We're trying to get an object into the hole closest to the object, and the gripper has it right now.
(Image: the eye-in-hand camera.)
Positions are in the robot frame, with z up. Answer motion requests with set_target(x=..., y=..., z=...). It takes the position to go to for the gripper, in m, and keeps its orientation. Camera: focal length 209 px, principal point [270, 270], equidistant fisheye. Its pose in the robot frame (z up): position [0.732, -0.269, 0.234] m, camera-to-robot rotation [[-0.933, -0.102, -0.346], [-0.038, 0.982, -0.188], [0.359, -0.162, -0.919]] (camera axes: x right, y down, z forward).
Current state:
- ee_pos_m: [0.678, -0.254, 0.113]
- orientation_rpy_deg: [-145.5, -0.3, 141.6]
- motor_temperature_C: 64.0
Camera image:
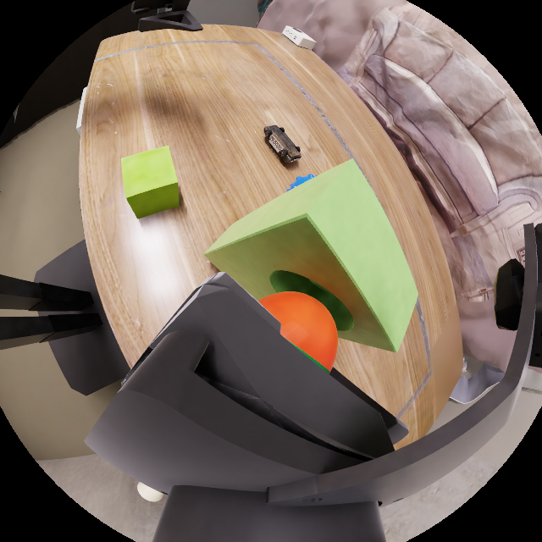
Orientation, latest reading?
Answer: [-145.5, -0.3, 141.6]
